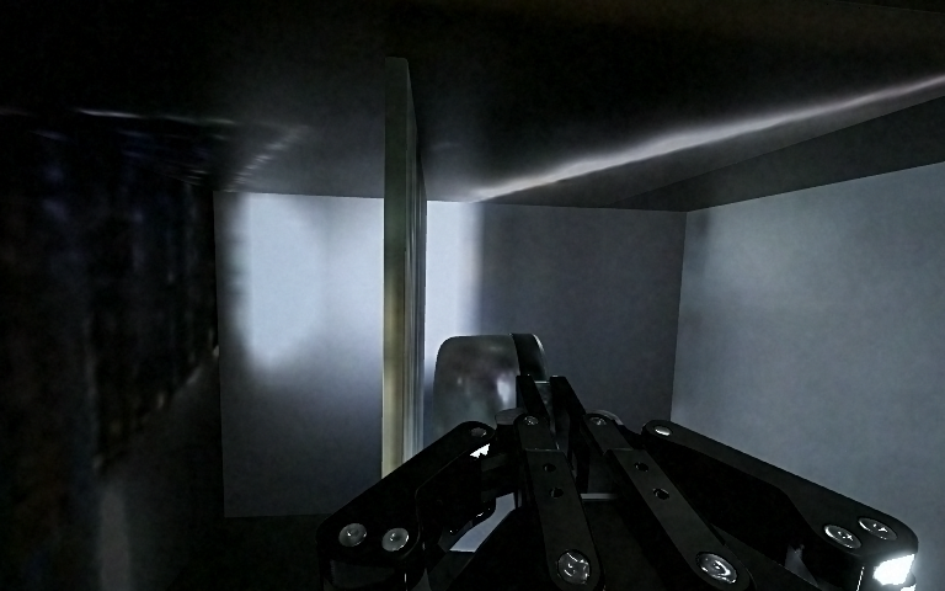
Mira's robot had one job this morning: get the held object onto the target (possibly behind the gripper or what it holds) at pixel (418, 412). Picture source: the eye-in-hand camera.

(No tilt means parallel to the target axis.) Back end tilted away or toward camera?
toward
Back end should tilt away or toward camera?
away
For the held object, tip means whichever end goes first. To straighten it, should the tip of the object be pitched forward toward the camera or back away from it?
The tip should be pitched forward toward the camera.
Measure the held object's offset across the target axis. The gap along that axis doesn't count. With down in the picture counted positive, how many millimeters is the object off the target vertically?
12.4 mm
